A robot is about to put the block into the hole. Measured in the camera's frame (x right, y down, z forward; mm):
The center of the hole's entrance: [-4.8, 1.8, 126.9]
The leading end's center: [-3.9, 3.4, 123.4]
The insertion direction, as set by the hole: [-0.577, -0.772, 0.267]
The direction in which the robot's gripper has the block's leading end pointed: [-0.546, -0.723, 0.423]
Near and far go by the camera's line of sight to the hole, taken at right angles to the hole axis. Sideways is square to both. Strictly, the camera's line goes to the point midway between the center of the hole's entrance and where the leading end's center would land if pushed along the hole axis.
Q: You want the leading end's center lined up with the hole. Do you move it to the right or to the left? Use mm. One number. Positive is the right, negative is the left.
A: 0.3

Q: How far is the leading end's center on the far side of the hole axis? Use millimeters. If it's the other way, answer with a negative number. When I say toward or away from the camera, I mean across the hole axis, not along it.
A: -2.9

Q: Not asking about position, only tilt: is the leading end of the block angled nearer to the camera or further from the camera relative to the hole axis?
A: further
